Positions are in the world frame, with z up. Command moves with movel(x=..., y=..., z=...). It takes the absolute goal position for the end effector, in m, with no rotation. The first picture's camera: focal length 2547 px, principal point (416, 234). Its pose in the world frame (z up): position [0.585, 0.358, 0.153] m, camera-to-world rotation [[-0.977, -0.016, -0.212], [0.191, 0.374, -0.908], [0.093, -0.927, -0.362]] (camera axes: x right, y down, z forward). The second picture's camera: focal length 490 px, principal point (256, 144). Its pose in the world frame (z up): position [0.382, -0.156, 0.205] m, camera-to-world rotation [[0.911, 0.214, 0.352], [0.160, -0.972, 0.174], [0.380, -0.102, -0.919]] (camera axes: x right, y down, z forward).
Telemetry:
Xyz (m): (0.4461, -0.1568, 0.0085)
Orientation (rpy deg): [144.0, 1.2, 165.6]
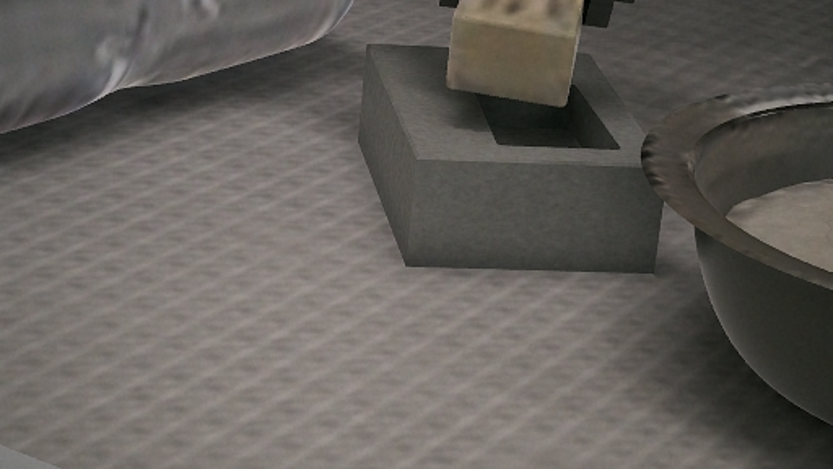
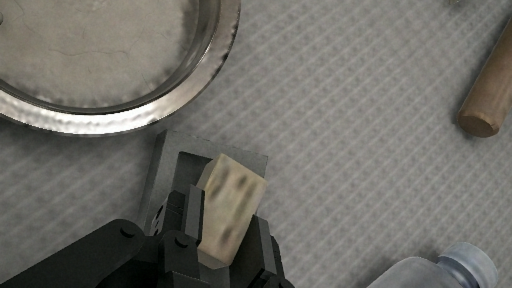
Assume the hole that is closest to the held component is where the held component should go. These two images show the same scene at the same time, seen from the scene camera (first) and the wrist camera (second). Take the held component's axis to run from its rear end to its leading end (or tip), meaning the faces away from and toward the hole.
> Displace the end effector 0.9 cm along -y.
movel(x=0.4461, y=-0.1658, z=0.0085)

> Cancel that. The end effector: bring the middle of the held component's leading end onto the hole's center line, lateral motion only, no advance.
movel(x=0.4413, y=-0.1512, z=0.0085)
